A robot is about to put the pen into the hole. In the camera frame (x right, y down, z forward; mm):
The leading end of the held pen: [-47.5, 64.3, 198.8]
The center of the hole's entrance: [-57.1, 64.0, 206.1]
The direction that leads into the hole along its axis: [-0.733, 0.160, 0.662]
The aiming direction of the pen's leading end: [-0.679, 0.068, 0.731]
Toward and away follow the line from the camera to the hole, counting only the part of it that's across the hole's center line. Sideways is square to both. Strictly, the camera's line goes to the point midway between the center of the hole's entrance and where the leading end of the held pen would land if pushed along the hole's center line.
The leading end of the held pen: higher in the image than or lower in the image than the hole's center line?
Lower

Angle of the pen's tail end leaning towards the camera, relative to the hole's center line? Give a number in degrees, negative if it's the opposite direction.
3

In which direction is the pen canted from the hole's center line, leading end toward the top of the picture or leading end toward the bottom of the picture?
Up

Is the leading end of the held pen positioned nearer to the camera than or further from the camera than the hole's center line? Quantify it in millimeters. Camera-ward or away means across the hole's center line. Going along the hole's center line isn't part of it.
1.6 mm further
